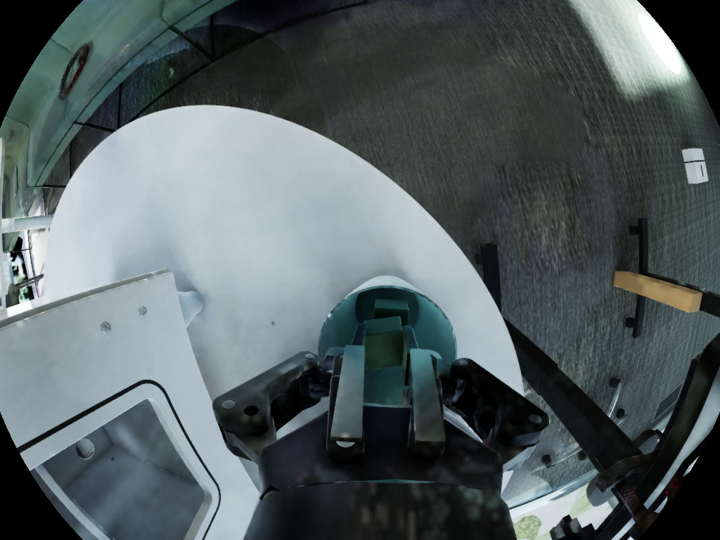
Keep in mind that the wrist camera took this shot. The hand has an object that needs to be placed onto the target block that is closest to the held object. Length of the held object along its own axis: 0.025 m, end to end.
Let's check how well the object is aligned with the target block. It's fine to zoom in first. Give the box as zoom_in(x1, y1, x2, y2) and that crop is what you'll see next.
zoom_in(350, 280, 450, 380)
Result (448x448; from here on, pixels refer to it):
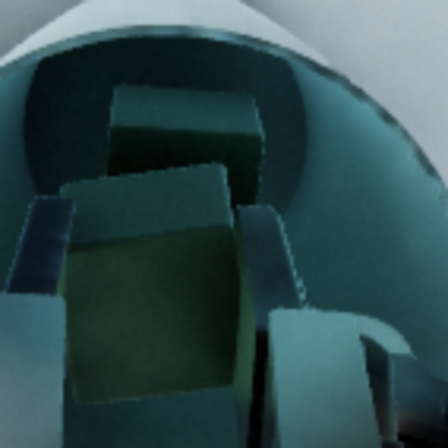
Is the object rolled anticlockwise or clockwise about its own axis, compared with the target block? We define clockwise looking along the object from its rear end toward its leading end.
Anticlockwise
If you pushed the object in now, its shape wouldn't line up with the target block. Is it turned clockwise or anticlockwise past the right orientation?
It's turned anticlockwise past it.
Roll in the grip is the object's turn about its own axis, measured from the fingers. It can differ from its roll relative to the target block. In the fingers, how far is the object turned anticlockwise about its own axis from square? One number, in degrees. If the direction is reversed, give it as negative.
12
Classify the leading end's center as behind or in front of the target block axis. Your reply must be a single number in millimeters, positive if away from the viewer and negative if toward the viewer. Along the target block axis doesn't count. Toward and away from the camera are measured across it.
2.5
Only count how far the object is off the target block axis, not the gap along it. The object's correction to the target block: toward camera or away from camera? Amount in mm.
Toward camera, 2.5 mm.
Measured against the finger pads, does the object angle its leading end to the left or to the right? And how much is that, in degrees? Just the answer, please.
Right, 1 degree
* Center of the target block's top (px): [180, 204]
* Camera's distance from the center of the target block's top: 19.8 cm
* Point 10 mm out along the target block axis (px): [182, 228]
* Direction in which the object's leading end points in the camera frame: [0.09, -0.18, 0.98]
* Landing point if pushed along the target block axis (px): [153, 219]
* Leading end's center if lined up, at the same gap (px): [182, 230]
